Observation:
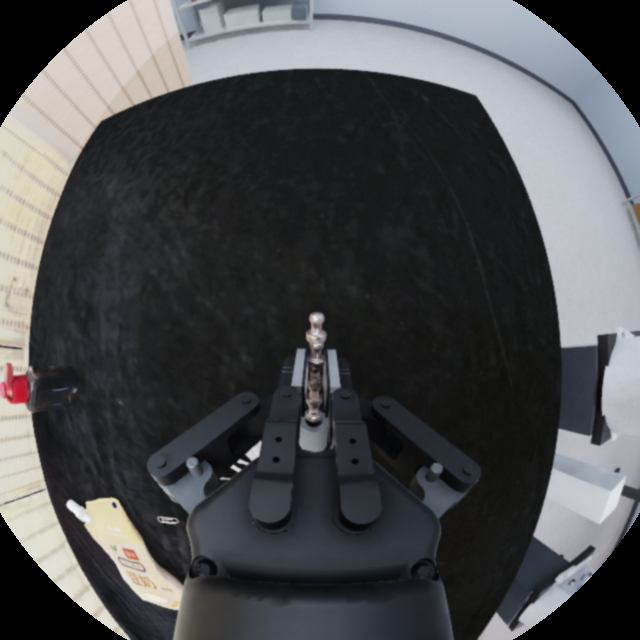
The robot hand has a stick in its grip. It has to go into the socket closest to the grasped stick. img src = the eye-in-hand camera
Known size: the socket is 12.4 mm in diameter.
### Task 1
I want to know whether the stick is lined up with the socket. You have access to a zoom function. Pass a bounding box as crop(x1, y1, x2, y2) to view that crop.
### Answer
crop(260, 360, 360, 460)
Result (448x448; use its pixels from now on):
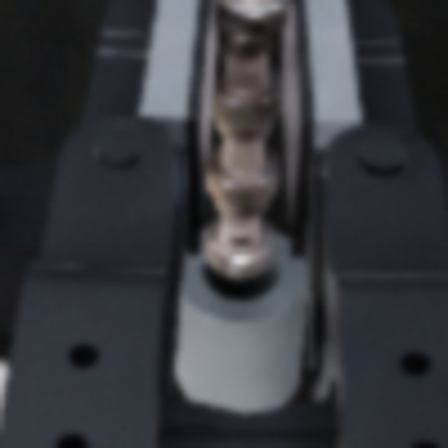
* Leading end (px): (239, 256)
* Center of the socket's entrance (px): (241, 271)
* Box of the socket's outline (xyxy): [202, 243, 279, 300]
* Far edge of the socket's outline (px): (242, 243)
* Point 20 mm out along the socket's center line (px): (243, 185)
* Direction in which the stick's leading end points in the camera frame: [-0.04, 0.90, 0.43]
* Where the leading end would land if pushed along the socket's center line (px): (239, 263)
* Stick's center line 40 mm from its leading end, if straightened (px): (244, 67)

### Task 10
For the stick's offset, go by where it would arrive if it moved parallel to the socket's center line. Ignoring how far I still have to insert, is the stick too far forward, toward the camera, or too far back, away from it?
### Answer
It's too far back.

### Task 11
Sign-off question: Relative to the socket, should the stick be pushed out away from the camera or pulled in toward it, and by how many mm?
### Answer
In toward the camera, 1.7 mm

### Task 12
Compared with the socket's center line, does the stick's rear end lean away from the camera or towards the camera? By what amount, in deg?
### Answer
Away, 1°
